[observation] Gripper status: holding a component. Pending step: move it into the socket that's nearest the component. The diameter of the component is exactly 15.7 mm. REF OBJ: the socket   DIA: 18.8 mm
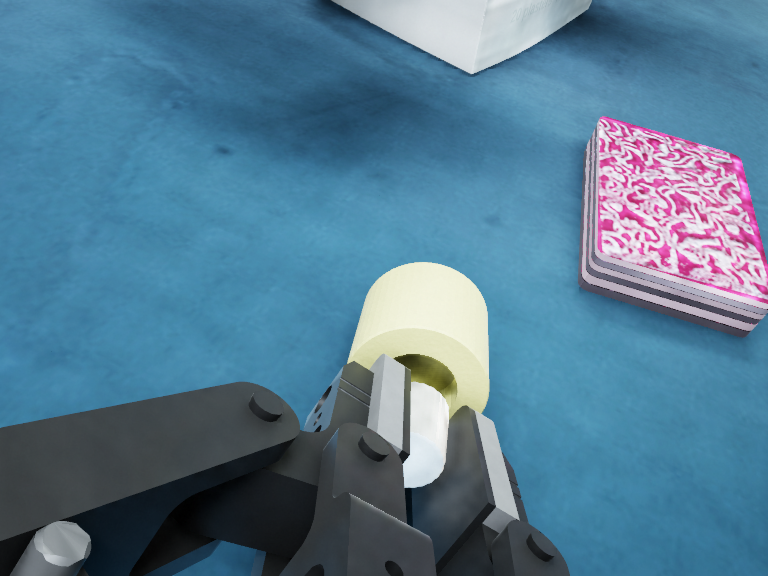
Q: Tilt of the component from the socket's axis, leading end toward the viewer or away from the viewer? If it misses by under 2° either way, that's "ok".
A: ok
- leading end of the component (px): (413, 409)
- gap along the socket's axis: 4.2 mm
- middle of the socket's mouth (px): (415, 388)
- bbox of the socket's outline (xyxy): [374, 354, 457, 421]
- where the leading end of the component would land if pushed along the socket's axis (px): (415, 397)
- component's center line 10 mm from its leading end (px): (409, 439)
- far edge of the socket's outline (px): (411, 420)
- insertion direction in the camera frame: [0.12, -0.48, 0.87]
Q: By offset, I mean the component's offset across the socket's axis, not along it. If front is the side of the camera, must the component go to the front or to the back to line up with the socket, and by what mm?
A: To the front, 2.7 mm.
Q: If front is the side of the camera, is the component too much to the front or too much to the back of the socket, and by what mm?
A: Too much to the back, 2.7 mm.
